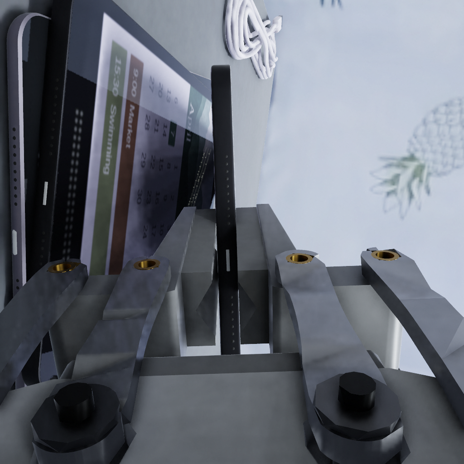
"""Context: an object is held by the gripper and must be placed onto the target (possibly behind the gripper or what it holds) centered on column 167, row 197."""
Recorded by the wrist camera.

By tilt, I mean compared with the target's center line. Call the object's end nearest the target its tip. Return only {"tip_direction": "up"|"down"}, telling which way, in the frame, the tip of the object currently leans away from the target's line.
{"tip_direction": "down"}

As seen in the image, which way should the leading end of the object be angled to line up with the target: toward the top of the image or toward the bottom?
top

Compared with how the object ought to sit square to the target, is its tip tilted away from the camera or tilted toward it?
Toward it

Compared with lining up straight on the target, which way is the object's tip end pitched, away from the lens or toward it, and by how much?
Toward the lens, 11°

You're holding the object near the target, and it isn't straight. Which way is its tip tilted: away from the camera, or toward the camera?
toward

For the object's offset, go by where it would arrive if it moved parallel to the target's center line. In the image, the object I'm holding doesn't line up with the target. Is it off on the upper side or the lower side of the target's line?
lower

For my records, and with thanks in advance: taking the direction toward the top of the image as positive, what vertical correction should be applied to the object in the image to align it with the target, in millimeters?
+20.2 mm

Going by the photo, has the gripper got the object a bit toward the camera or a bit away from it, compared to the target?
A bit away from the camera, 19.3 mm.

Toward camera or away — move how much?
19.3 mm toward the camera.

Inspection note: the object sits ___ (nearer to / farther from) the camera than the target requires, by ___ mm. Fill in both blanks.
Farther from, 19.3 mm
